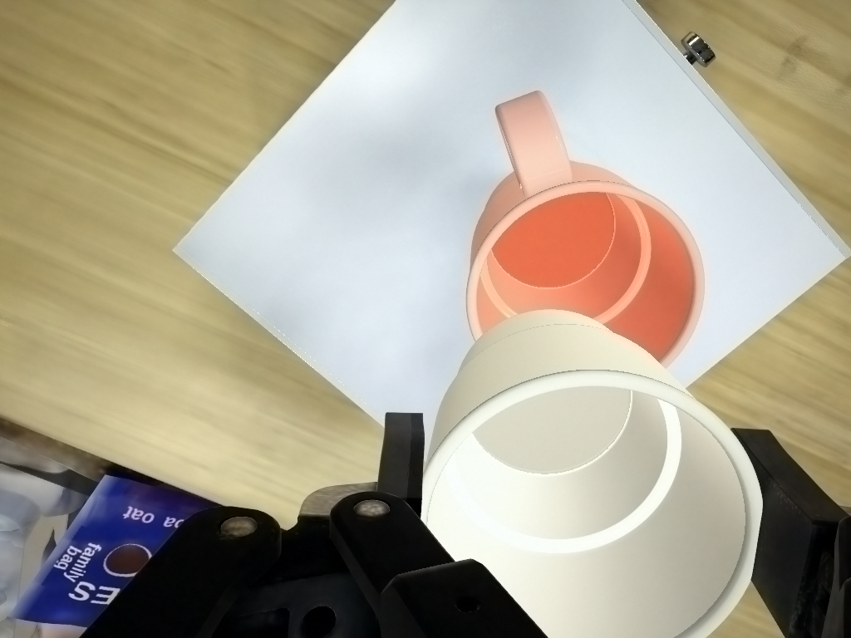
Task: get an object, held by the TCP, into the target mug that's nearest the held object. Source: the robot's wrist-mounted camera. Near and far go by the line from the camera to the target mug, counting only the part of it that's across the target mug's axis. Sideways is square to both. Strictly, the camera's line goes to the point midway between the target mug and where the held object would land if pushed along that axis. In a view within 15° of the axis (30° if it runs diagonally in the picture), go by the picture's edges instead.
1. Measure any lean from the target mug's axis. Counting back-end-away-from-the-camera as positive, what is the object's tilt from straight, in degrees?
-6 degrees
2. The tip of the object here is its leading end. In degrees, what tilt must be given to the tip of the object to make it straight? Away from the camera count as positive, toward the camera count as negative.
-6°
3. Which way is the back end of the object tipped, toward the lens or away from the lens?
Toward the lens
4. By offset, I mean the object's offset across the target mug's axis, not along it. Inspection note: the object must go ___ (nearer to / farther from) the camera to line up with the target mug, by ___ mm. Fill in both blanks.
Nearer to, 15 mm
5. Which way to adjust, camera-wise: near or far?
Near.
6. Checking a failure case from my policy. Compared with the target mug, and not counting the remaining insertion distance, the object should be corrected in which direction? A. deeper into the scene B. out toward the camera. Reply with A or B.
B
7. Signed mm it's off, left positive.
18 mm
